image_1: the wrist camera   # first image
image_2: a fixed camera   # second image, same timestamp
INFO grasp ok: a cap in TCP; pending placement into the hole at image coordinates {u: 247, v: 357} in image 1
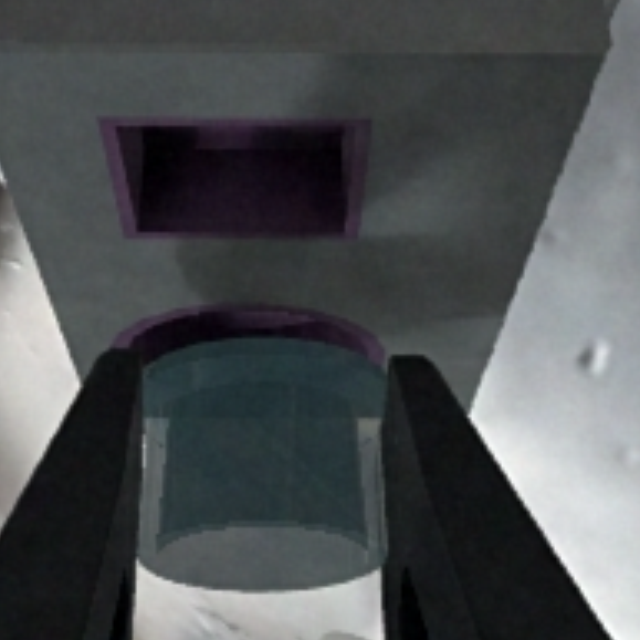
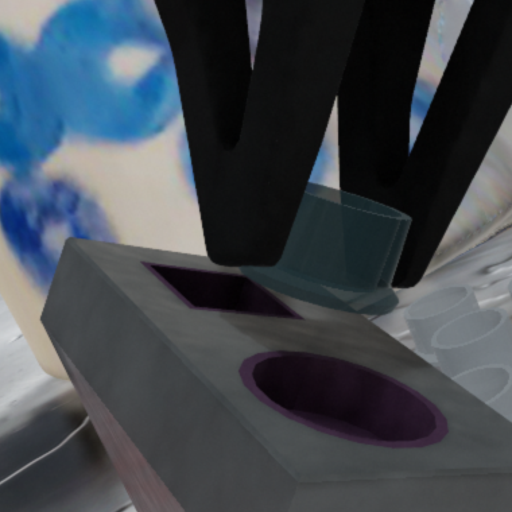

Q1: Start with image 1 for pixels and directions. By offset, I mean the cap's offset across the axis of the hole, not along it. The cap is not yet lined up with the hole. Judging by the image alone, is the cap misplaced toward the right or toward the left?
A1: Toward the right

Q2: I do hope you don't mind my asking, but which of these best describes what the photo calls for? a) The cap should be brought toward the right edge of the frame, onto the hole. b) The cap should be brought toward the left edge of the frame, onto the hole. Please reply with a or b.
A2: b

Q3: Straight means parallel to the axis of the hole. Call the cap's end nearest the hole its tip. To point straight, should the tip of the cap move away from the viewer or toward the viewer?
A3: toward

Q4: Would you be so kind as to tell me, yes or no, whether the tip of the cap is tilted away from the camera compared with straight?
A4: Yes

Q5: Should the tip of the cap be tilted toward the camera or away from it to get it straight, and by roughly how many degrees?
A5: Toward the camera, 3°

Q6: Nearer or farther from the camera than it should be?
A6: nearer
